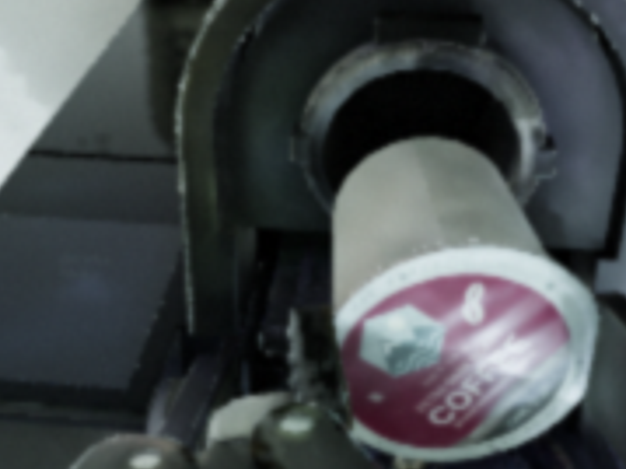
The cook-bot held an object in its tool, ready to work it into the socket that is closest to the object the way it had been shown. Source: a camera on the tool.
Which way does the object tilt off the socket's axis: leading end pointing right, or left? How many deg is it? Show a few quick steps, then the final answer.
Leading end at (420, 210)
30 mm back along its center line: (445, 304)
If it were straight, that would be at (419, 298)
The difference has a component of 26.3 px right
At about 5.43 px/mm, that's 26.3 / 5.43 = 4.8 mm
Its rear end leans asin(4.8 / 30) = 9° that way, so its leading end points left
Answer: left, 9°

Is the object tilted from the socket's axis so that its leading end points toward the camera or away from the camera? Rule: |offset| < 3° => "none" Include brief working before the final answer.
If it were straight, the object would be seen about 33° from end-on
It's seen about 37° from end-on
Its rear end leans 37 - 33 = 4° away from the camera, so its leading end points toward the camera
Answer: toward
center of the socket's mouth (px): (421, 158)
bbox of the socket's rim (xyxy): [325, 68, 519, 238]
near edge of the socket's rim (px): (421, 67)
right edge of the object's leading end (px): (506, 203)
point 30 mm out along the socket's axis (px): (420, 230)
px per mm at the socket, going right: 4.3
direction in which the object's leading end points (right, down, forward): [-0.08, -0.50, 0.86]
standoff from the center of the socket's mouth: 22.7 mm
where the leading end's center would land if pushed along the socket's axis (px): (420, 157)
